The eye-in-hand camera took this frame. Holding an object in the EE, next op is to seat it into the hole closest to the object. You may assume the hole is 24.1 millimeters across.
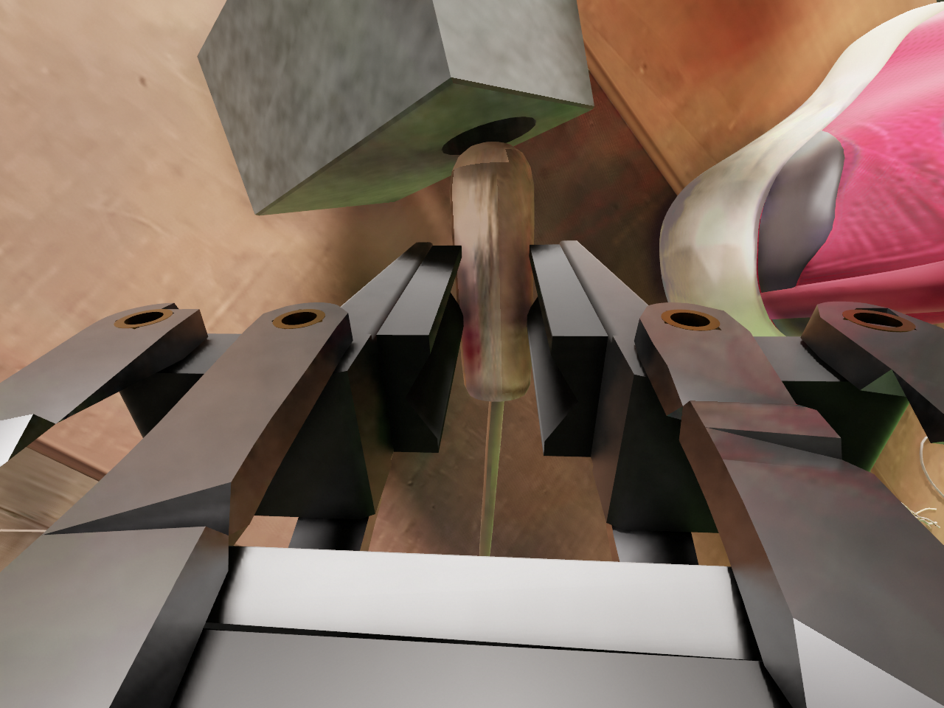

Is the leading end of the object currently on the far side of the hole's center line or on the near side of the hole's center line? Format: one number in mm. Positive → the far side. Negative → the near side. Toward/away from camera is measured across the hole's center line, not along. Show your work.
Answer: Leading end at [490, 144], hole at [488, 137]
Gap along the axis ≈ 1.0 mm
Pushed straight in, it lands at [489, 140]
Its miss has a component of 3.2 px to the far side
Scale that way ≈ 0.99 px/mm
Offset = 3.2 / 0.99 = 3.2 mm
=> 3.2
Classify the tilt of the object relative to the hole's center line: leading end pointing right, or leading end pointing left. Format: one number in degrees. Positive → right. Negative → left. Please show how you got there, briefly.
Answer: Leading end at [490, 144]
50 mm back along its center line: [495, 334]
If it were straight, that would be at [532, 329]
The difference has a component of 36.4 px left
At about 3.49 px/mm, that's 36.4 / 3.49 = 10.4 mm
Its tail end leans asin(10.4 / 50) = 12° that way, so its leading end points right
=> 12
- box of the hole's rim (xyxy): [442, 116, 535, 154]
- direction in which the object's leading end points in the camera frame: [-0.04, -0.97, -0.25]
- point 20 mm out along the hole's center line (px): [506, 218]
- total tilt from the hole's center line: 12°
